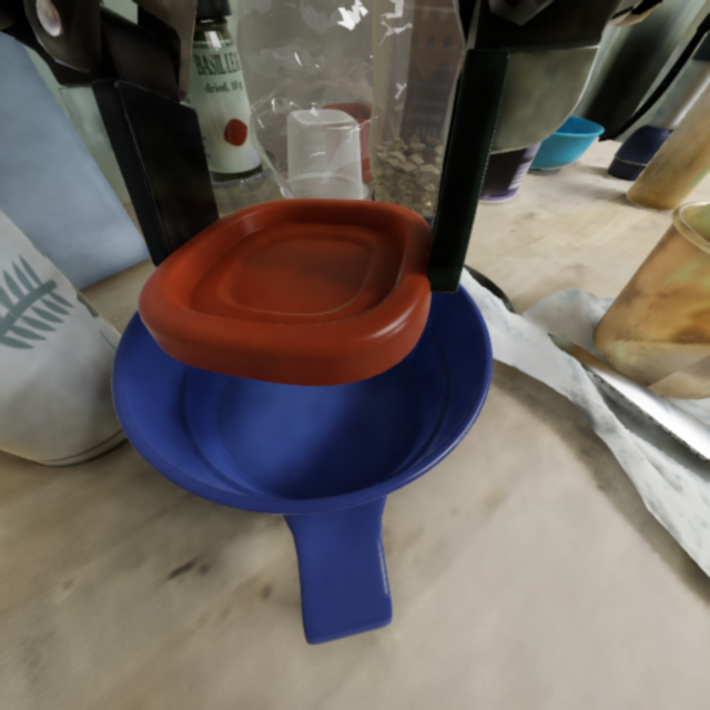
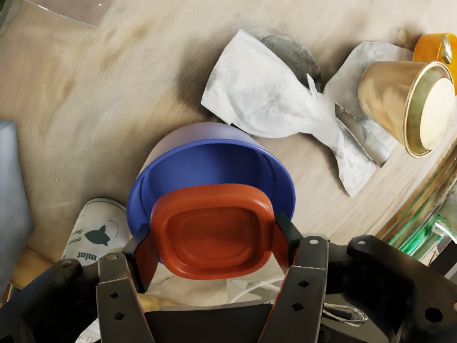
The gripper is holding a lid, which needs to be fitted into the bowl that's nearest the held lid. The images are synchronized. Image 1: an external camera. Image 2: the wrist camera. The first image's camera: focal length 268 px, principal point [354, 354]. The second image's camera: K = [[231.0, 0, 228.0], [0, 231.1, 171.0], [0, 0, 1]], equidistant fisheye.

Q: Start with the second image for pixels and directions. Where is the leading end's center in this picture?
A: [214, 234]
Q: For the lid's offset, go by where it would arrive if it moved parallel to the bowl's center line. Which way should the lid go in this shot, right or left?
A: It should go right.
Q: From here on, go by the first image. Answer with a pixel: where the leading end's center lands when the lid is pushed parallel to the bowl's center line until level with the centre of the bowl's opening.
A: [308, 311]
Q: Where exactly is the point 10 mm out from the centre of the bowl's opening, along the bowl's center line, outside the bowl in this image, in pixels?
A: [310, 286]
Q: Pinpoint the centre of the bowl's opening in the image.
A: [313, 313]
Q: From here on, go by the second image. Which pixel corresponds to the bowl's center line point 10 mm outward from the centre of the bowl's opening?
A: [216, 233]
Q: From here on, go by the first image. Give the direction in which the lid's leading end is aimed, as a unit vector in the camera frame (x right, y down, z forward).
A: [0.06, 0.65, 0.76]
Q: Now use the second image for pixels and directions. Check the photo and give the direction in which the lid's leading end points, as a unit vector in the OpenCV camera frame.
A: [-0.08, -0.49, 0.87]
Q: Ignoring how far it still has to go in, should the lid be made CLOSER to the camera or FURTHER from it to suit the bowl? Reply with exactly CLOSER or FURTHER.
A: FURTHER
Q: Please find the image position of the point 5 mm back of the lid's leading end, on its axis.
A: [214, 241]
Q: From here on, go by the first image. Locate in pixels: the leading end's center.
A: [304, 279]
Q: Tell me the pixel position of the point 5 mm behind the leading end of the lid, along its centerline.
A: [301, 263]
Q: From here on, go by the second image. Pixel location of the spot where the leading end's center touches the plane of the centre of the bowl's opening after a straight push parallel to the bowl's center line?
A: [211, 221]
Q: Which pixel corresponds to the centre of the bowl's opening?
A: [214, 221]
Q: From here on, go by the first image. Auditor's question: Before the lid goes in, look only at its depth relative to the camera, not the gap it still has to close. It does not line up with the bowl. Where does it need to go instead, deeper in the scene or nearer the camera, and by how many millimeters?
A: Nearer the camera, 1 mm
